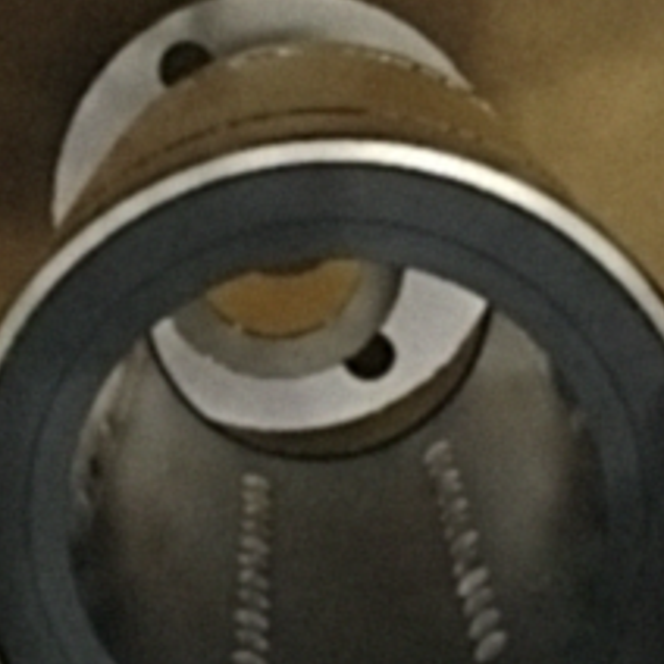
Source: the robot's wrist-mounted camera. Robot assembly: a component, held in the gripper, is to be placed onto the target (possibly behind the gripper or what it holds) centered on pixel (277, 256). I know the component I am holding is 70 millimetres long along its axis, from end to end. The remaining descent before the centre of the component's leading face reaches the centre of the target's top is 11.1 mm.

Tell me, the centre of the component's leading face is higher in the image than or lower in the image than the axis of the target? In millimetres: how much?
Lower, 0.6 mm
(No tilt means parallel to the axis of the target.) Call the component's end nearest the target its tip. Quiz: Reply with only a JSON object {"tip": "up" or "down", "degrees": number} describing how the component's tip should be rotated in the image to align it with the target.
{"tip": "up", "degrees": 3}
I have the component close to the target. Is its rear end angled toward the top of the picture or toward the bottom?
Top
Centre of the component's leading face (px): (315, 289)
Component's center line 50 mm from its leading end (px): (327, 434)
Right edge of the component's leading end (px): (564, 291)
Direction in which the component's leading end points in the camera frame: [0.03, -0.21, 0.98]
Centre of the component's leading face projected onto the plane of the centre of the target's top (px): (314, 262)
